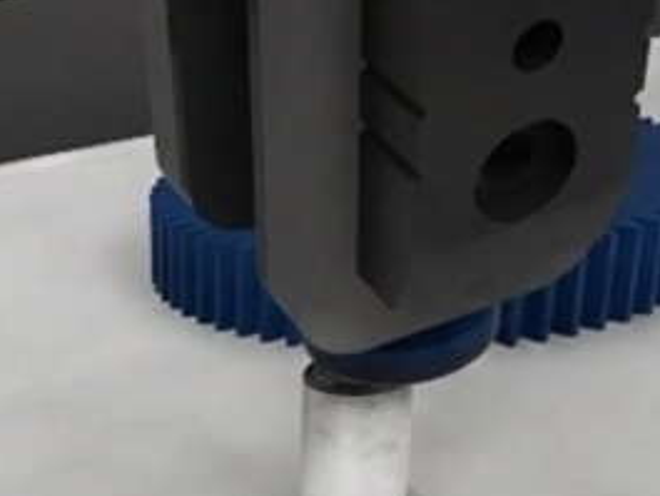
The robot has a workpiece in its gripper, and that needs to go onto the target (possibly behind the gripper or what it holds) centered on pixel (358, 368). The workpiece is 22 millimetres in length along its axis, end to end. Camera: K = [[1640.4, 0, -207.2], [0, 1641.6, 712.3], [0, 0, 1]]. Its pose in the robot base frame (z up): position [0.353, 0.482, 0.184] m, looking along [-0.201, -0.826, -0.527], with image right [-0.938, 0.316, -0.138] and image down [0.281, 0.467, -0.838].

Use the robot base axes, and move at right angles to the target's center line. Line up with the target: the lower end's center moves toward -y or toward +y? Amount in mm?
0 mm
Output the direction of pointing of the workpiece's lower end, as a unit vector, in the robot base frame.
[-0.18, -0.19, -0.96]
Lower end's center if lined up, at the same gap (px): (359, 342)
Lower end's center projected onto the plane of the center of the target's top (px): (396, 358)
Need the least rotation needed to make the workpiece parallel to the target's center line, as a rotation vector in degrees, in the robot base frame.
[11, -10, 0]
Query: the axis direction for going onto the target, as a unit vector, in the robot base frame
[0.00, 0.00, -1.00]
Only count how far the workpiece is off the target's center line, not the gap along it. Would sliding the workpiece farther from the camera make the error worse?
Yes
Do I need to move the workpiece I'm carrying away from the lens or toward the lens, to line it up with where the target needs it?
I need to move it toward the lens.
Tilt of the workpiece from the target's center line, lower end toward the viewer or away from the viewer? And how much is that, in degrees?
Away, 15°
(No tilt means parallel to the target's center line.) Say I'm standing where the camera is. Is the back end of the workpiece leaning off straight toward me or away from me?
Toward
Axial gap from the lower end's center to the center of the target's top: 2 mm
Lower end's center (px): (398, 332)
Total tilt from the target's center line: 15°
